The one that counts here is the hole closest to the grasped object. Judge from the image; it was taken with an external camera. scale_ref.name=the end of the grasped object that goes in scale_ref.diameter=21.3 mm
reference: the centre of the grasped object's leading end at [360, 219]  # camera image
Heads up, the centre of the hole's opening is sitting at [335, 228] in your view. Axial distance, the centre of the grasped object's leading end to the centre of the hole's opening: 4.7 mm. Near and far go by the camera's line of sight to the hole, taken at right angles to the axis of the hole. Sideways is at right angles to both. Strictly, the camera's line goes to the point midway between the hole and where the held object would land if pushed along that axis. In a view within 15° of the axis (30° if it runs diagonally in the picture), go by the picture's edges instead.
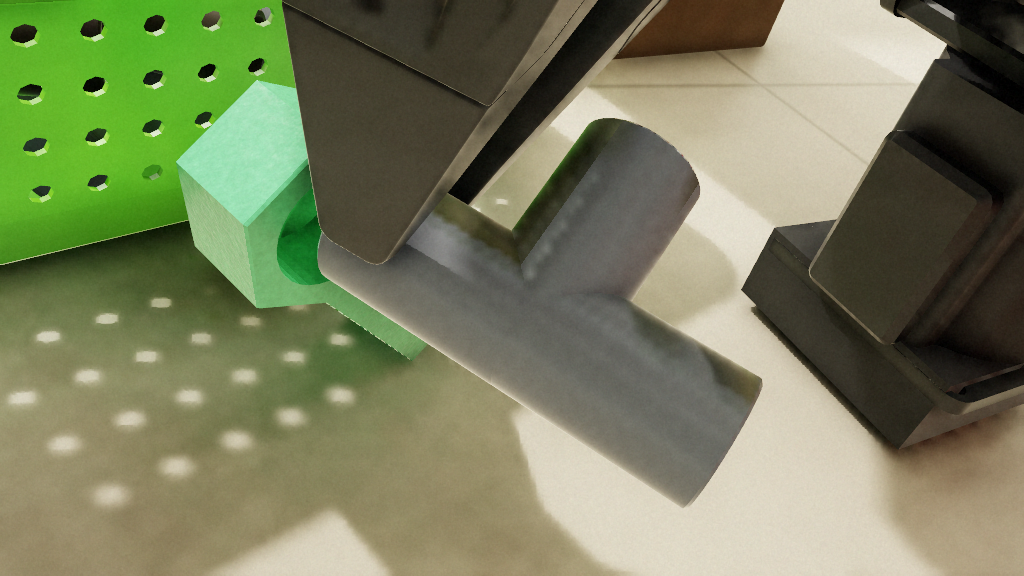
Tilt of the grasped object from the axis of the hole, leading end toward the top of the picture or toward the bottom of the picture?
Down
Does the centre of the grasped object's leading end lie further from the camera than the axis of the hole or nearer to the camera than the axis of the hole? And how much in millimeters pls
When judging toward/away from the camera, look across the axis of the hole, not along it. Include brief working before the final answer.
Leading end at [360, 219], hole at [335, 228]
Gap along the axis ≈ 4.7 mm
Pushed straight in, it lands at [342, 204]
Its miss has a component of 11.0 px nearer to the camera
Scale that way ≈ 3.86 px/mm
Offset = 11.0 / 3.86 = 2.8 mm
So: 2.8 mm nearer
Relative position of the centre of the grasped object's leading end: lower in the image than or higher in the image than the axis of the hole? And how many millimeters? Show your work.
Leading end at [360, 219], hole at [335, 228]
Gap along the axis ≈ 4.7 mm
Pushed straight in, it lands at [342, 204]
Its miss has a component of 23.1 px toward the top of the picture
Scale that way ≈ 6.14 px/mm
Offset = 23.1 / 6.14 = 3.8 mm
So: 3.8 mm higher
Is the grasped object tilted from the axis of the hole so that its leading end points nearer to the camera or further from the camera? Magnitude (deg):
11° nearer
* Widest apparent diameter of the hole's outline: 137 px
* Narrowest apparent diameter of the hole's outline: 85 px
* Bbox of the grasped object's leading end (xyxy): [315, 159, 401, 277]
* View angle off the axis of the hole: 52°
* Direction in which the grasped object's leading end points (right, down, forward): [-0.83, -0.51, 0.23]
